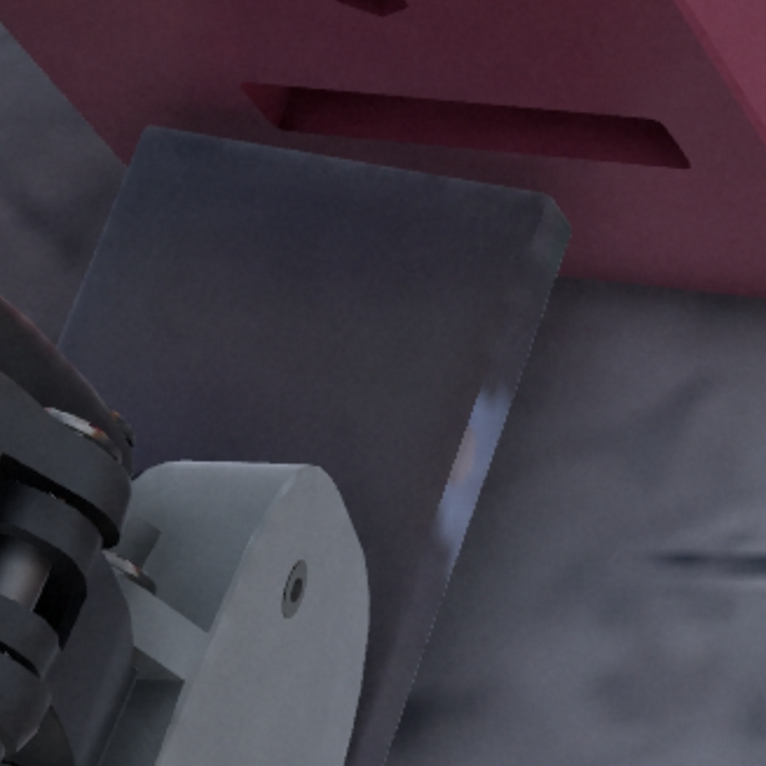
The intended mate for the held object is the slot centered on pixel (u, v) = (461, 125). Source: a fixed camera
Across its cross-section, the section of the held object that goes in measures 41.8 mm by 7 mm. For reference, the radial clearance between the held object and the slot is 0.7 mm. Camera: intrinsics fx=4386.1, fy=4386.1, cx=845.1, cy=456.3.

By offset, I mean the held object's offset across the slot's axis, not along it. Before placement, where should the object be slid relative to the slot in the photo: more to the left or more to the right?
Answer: It should be slid more to the right.
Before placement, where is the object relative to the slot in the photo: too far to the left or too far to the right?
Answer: It's too far to the left.
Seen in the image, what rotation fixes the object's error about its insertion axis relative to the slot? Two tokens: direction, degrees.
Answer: anticlockwise 5
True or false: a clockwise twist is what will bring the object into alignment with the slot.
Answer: False
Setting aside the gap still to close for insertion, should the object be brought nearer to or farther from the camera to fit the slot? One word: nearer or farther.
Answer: nearer
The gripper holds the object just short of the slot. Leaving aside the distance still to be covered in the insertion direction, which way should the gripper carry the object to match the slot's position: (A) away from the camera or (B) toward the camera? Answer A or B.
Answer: B
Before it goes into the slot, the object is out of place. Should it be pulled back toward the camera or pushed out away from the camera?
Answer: Pulled back
